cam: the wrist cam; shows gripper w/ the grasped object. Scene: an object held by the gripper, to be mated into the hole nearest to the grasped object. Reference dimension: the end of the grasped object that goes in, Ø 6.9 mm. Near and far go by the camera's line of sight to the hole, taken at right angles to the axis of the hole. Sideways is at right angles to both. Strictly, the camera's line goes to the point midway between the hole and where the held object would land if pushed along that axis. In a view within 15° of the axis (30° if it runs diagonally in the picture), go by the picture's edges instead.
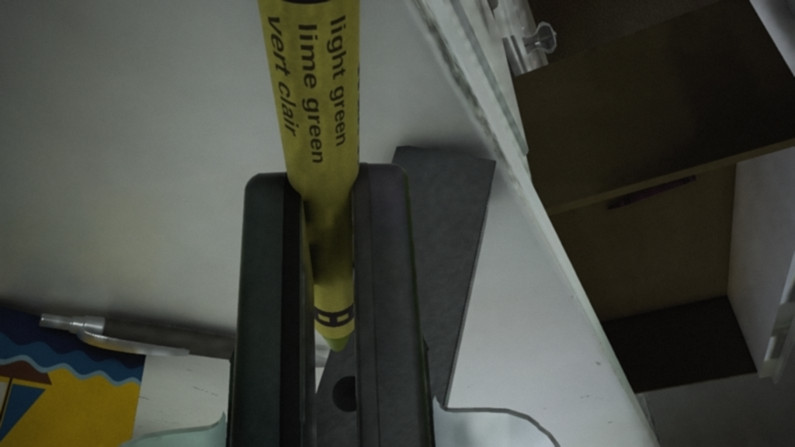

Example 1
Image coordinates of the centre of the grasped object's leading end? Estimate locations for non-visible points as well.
(337,344)
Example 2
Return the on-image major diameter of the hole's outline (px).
37 px
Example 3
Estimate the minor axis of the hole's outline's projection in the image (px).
34 px
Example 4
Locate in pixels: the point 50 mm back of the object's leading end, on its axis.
(325,196)
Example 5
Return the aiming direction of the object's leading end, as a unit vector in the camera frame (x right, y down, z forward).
[-0.06, 0.53, 0.85]
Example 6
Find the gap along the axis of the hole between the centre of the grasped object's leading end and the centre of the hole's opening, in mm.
22 mm
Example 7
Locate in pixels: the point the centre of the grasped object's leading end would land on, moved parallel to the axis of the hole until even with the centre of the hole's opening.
(350,377)
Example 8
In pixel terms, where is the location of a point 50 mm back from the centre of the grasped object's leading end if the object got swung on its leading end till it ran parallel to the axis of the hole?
(279,200)
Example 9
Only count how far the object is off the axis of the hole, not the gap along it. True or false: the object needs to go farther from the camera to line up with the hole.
False
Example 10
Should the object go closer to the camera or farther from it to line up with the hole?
Closer
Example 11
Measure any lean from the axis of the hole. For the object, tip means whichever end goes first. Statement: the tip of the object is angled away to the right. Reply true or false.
false
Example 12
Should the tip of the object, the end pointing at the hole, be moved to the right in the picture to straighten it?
Yes
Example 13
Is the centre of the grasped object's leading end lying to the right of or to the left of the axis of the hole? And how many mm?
Right, 2 mm
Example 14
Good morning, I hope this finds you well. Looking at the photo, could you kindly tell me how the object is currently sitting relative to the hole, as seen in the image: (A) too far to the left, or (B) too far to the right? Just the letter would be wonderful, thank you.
B
